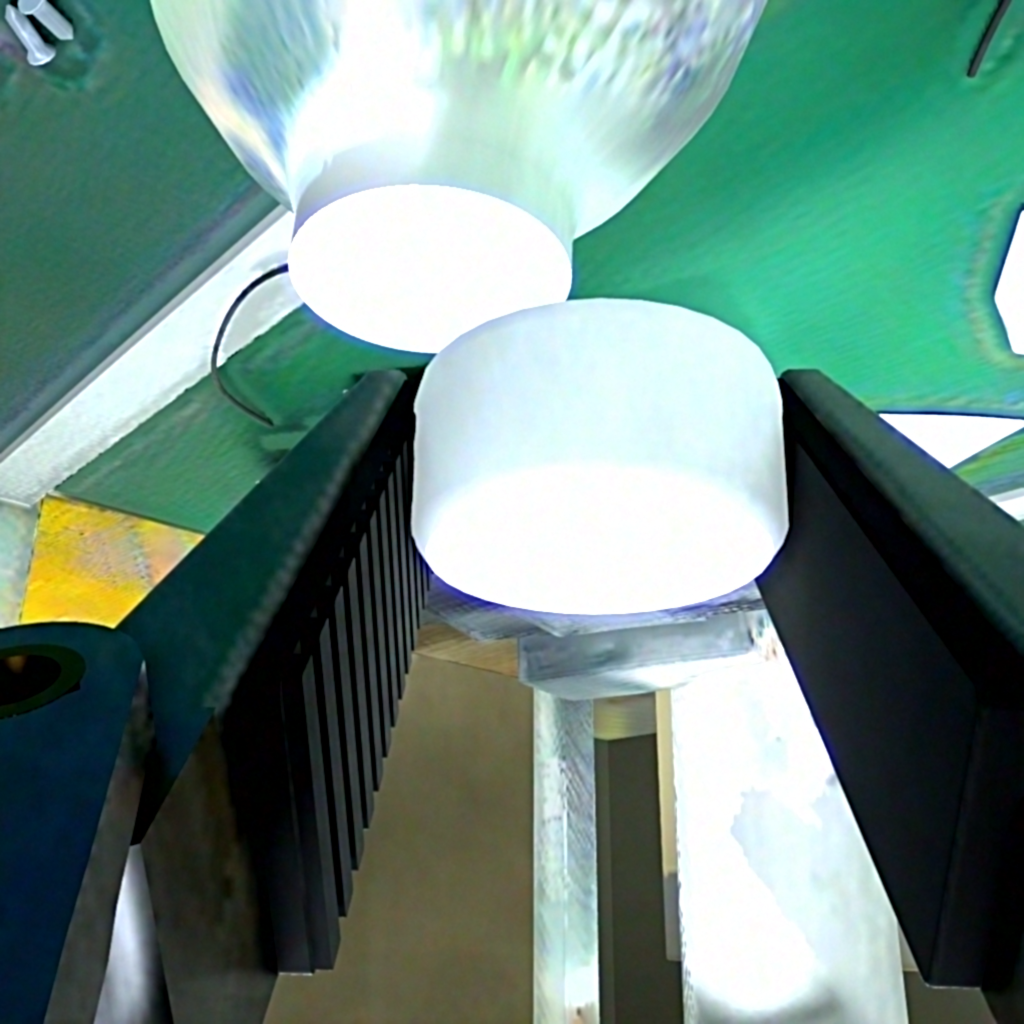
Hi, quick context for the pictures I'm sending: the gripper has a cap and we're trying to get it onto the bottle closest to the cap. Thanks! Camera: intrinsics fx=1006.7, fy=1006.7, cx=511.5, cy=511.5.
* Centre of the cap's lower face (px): (595, 402)
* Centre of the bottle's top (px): (431, 279)
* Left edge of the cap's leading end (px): (416, 398)
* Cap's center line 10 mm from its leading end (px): (596, 492)
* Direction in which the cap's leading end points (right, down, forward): [0.02, -0.92, 0.40]
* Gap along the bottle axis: 15.4 mm
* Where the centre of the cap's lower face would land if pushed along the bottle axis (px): (591, 273)
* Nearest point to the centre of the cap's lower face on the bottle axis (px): (425, 406)
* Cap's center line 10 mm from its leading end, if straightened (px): (597, 493)

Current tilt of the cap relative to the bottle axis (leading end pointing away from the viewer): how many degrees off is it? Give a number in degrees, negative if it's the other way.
2

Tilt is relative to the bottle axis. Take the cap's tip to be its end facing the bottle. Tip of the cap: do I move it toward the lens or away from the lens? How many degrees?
Toward the lens, 2°

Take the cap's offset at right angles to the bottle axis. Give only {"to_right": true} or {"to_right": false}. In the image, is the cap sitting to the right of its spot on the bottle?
{"to_right": true}

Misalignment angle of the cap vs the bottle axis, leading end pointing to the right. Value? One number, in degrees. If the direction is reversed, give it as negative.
1

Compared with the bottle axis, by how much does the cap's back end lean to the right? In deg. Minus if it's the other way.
-1

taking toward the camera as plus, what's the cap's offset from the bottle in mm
+1.4 mm
